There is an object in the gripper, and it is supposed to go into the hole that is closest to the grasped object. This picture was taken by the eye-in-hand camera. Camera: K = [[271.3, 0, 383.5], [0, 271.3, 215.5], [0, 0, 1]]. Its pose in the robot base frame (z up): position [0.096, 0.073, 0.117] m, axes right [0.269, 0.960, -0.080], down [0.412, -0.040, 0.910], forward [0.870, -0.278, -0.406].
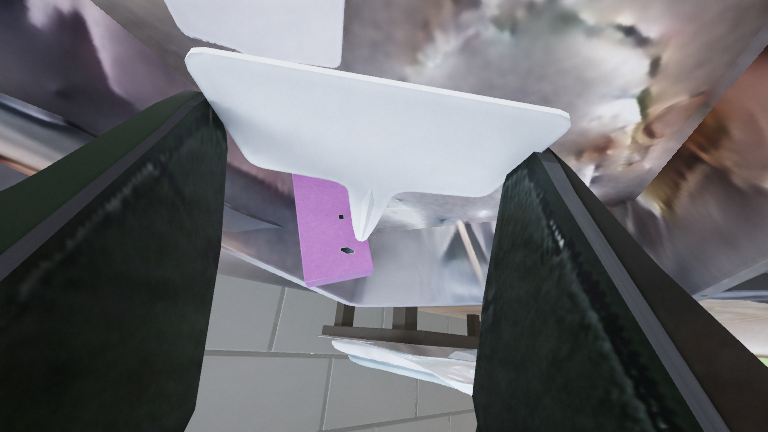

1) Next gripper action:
Swing the object's rear end 4.2° further from the camera, pivoting on its leading end. Move the object 6.2 mm to the left and 0.5 mm further from the camera. Then push it straight in.
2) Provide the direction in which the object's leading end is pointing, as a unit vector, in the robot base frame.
[0.91, -0.40, -0.07]
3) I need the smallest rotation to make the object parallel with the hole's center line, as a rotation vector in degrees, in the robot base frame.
[-2, -4, 0]
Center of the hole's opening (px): (347, 250)
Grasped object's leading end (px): (360, 240)
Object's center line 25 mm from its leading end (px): (363, 225)
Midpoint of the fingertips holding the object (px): (375, 171)
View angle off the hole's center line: 16.0°
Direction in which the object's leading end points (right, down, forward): [-0.13, 0.33, 0.94]
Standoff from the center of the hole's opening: 23.3 mm
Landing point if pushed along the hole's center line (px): (358, 252)
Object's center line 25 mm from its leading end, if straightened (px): (364, 221)
